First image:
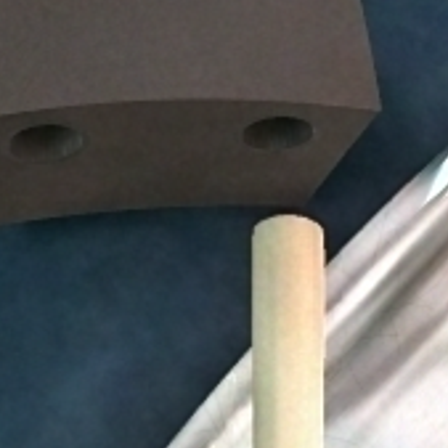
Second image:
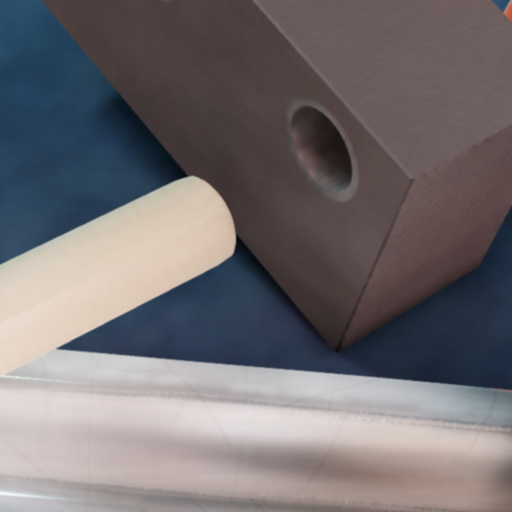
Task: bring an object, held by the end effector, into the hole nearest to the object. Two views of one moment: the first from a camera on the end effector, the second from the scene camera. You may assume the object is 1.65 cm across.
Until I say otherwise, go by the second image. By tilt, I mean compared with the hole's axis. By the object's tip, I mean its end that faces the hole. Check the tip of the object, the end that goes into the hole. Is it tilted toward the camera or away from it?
Toward the camera

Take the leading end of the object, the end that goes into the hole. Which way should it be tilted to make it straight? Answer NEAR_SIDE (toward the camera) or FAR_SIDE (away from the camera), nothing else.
FAR_SIDE

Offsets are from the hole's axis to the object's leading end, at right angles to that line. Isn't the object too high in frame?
No

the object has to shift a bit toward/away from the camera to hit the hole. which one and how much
toward, 1.3 mm
